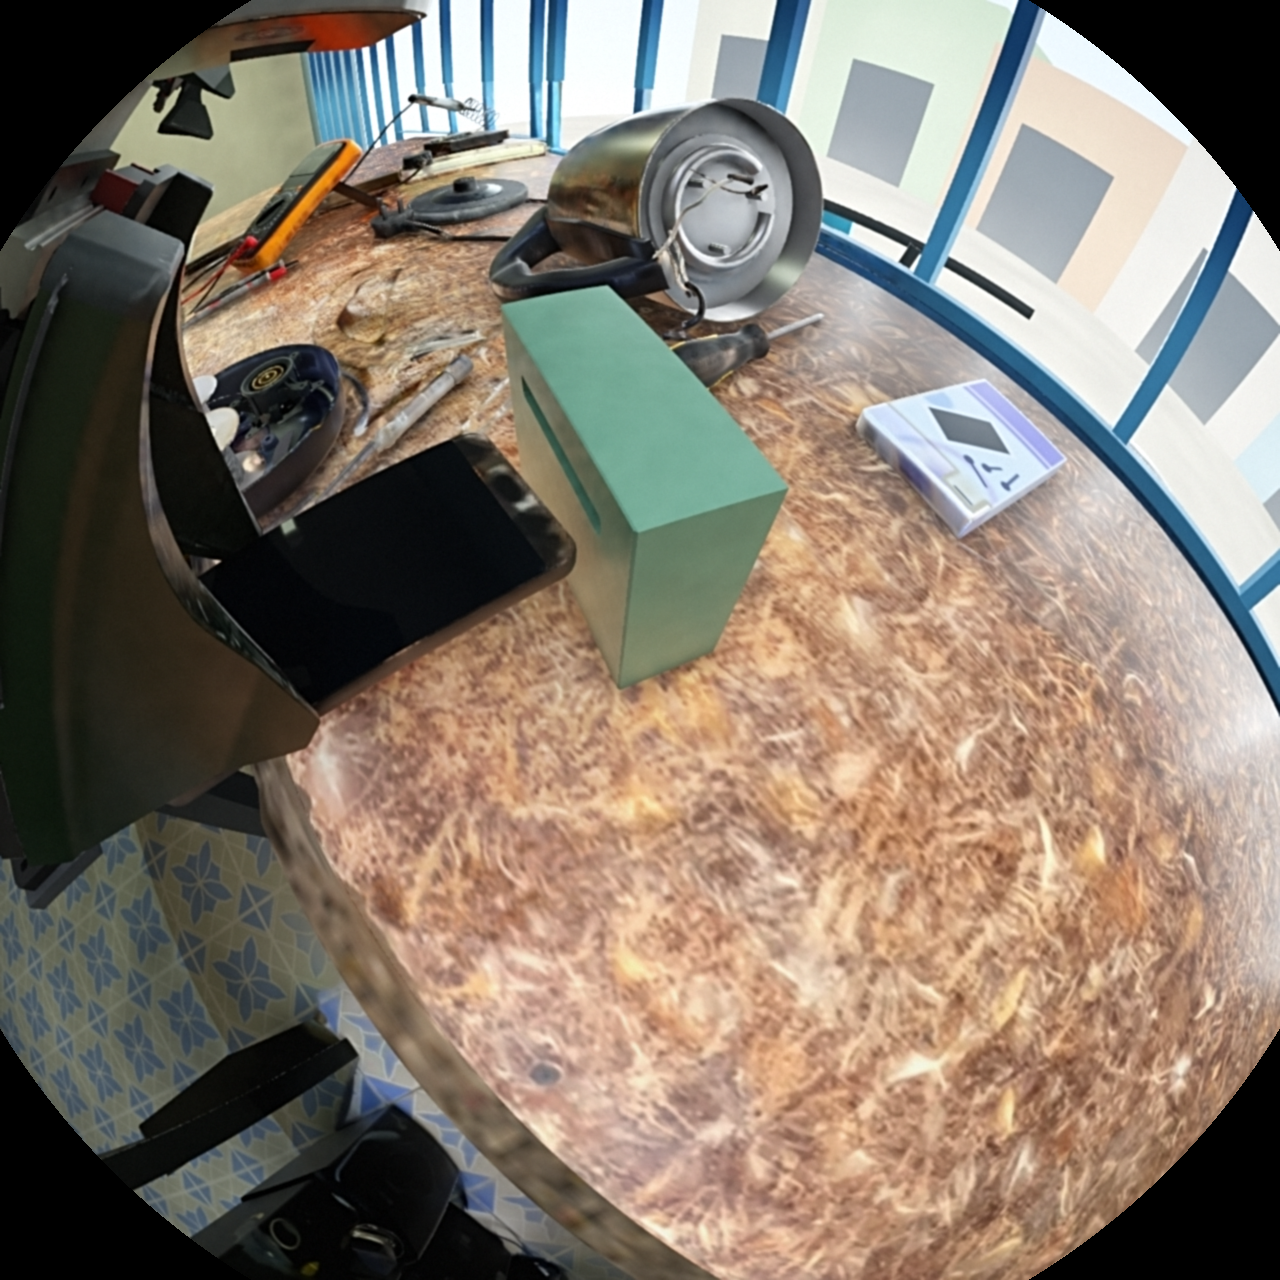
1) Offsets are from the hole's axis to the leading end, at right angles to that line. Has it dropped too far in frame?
Yes
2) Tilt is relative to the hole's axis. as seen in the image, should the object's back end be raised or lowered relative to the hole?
it should be raised.
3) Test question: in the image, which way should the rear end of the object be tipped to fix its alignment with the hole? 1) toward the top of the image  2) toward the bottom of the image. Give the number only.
1
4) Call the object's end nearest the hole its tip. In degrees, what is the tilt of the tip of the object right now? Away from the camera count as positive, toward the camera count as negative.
+10°
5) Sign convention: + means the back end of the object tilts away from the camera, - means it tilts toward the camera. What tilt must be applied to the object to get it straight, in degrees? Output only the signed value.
+10
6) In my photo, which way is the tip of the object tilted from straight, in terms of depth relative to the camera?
Away from the camera
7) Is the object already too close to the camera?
No
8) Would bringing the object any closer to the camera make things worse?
No
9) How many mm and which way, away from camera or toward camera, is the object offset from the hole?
10.6 mm away from the camera.
